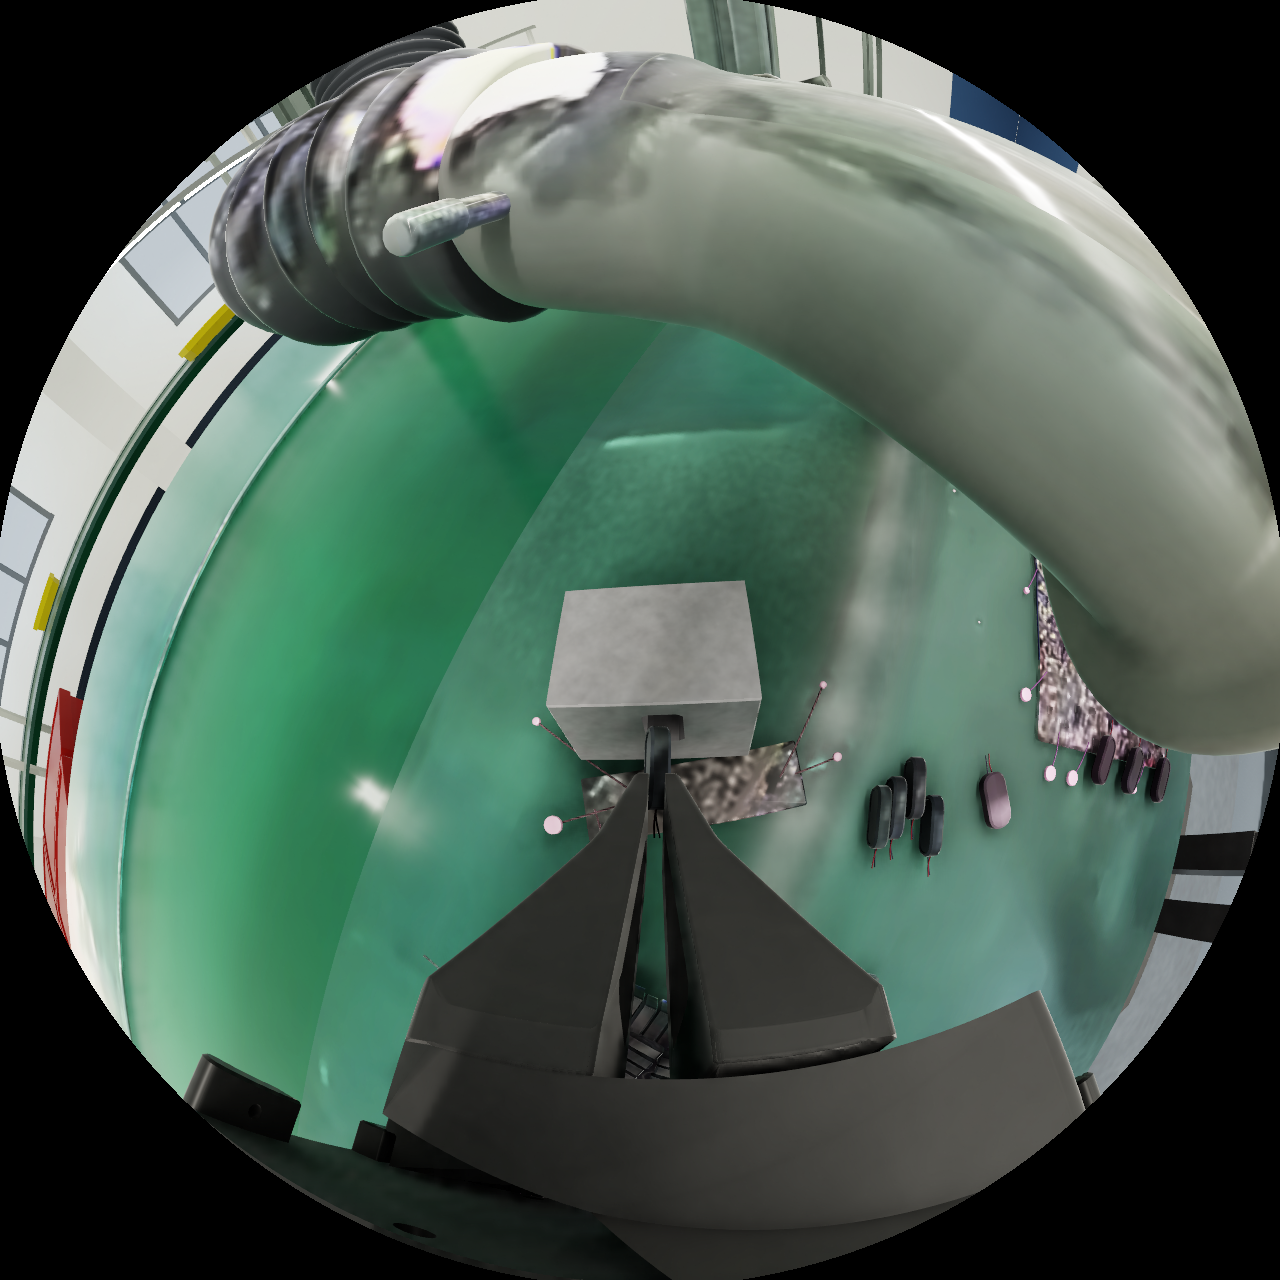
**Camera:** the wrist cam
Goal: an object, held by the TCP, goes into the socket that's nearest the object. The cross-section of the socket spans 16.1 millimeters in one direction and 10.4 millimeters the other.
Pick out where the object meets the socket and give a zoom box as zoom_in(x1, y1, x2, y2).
zoom_in(550, 700, 750, 900)
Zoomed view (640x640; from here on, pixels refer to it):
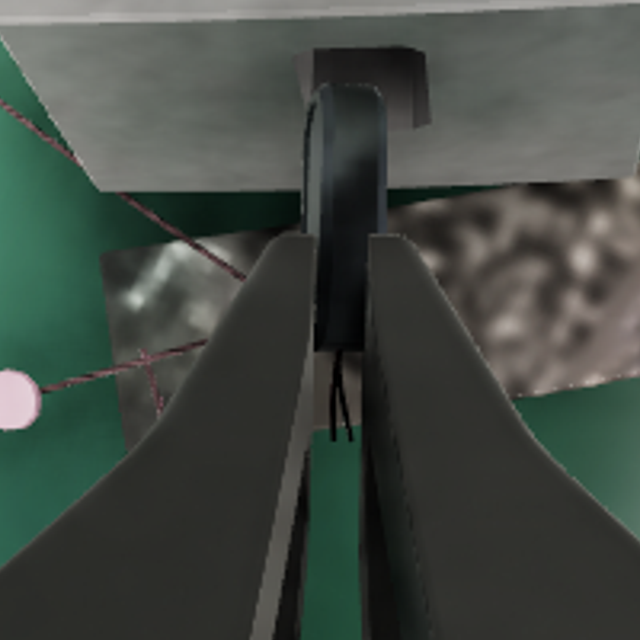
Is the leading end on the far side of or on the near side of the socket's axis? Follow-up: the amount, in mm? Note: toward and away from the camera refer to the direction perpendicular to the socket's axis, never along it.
near side, 2.0 mm
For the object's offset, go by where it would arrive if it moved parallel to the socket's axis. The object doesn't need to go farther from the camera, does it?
Yes, it does.
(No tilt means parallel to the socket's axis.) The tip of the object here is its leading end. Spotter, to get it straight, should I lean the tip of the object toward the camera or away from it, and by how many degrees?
Away from the camera, 11°
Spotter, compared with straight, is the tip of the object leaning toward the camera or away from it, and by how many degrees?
Toward the camera, 11°
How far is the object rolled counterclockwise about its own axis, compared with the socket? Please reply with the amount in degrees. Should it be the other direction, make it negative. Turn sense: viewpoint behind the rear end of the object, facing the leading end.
-16
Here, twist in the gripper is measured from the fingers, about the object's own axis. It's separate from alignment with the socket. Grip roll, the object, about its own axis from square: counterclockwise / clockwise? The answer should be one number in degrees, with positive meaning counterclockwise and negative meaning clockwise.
-10
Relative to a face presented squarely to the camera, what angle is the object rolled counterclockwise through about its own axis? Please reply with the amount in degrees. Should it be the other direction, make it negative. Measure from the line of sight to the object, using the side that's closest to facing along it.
-11
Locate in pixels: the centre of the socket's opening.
(364, 91)
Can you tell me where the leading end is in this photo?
(344, 85)
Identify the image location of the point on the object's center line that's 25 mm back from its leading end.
(338, 396)
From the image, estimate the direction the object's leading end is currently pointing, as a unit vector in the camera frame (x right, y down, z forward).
[0.03, -0.91, 0.42]
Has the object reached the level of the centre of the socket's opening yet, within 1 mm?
yes
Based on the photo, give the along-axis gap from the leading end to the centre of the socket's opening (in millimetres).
0.4 mm
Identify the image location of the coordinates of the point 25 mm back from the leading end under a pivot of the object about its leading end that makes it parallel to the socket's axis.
(339, 387)
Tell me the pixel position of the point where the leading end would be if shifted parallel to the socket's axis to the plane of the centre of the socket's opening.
(344, 80)
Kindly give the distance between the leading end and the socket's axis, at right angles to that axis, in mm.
2.6 mm
